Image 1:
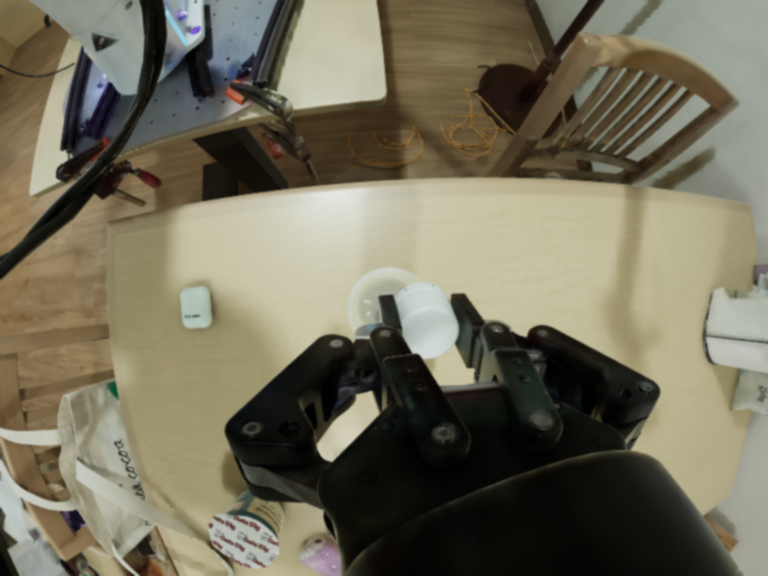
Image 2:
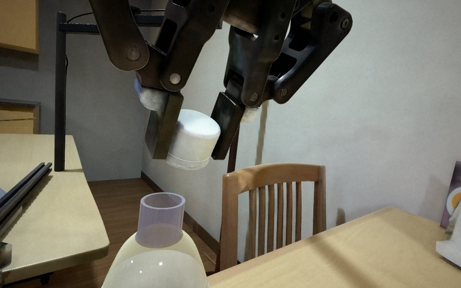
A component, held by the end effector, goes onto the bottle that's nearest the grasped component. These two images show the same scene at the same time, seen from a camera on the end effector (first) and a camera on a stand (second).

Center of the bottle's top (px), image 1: (394, 314)
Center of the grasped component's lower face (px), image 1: (419, 309)
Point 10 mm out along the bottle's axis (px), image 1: (395, 315)
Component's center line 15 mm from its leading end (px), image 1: (424, 324)
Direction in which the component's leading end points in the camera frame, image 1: [-0.07, -0.43, 0.90]
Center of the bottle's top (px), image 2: (163, 199)
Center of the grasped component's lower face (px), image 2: (183, 153)
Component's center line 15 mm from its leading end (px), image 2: (191, 133)
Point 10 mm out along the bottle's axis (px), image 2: (164, 183)
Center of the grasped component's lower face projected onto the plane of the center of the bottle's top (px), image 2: (180, 195)
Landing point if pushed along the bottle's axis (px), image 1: (413, 307)
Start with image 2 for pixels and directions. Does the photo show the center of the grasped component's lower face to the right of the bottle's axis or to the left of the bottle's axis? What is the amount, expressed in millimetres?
Right, 9.4 mm
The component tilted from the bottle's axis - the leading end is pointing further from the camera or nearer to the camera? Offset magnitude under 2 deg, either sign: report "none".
Further
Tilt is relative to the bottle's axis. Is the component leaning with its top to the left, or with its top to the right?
Top to the right
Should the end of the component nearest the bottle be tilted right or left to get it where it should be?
right
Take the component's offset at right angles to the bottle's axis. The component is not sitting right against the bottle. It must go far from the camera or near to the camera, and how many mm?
Near to the camera, by 7.7 mm.
